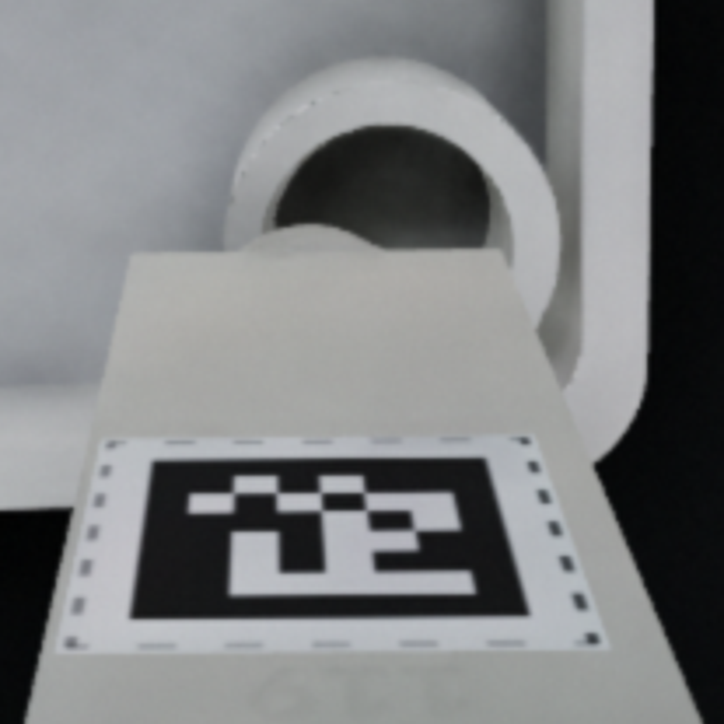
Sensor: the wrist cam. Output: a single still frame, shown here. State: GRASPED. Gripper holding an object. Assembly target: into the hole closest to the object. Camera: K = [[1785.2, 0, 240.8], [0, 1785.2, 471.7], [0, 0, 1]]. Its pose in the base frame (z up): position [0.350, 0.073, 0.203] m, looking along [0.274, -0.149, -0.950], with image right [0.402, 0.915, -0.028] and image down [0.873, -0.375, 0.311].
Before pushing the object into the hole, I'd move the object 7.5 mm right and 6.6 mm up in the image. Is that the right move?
Not yet. Swing the object's rear end 6° up in the image, pivoting on its leading end. Then make that move, and push it straight in.

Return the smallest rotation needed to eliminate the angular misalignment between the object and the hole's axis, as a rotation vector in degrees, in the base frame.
[-1, -6, 0]

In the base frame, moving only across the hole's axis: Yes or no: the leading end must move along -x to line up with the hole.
yes

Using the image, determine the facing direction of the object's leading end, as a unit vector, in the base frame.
[-0.10, 0.02, -0.99]

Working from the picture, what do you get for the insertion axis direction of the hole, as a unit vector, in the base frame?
[0.00, 0.00, -1.00]
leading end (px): (308, 322)
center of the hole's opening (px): (386, 251)
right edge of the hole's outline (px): (512, 251)
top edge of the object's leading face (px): (309, 221)
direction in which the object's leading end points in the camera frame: [0.01, -0.40, 0.91]

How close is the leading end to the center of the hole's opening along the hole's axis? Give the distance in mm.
Hard to tell from nearly end-on: roughly 0 to 13 mm. A side view would settle it.
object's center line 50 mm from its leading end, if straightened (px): (313, 485)
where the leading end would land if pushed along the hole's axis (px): (308, 317)
